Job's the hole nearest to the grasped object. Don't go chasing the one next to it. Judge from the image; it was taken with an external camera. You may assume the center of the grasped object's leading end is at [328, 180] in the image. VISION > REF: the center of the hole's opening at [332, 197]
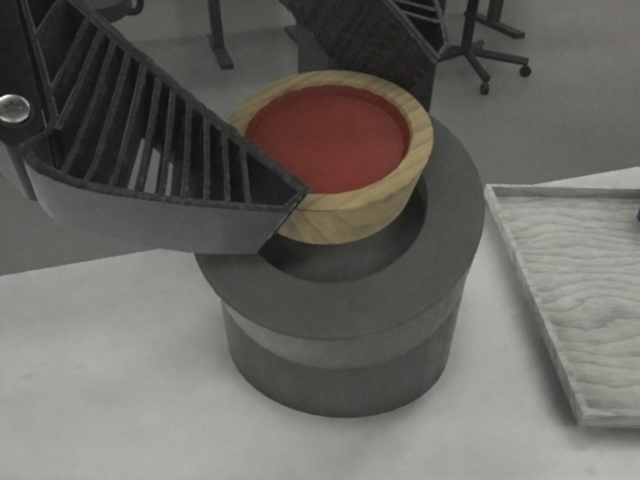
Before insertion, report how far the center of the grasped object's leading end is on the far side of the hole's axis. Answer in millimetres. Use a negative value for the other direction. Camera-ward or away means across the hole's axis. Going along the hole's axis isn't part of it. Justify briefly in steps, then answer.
Leading end at [328, 180], hole at [332, 197]
Gap along the axis ≈ 9.6 mm
Pushed straight in, it lands at [331, 199]
Its miss has a component of 2.3 px closer to the camera
Scale that way ≈ 2.9 px/mm
Offset = 2.3 / 2.9 = 0.8 mm
So: -0.8

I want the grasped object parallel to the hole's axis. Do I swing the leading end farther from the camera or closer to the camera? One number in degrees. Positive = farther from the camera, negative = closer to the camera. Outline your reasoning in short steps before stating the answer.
Leading end at [328, 180]
10 mm back along its center line: [327, 152]
If it were straight, that would be at [325, 157]
The difference has a component of 4.9 px farther from the camera
At about 3.12 px/mm, that's 4.9 / 3.12 = 1.6 mm
Its rear end leans asin(1.6 / 10) = 9° that way, so its leading end points closer to the camera
So: 9
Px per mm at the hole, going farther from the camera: 2.9
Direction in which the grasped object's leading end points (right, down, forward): [0.05, 0.62, 0.79]
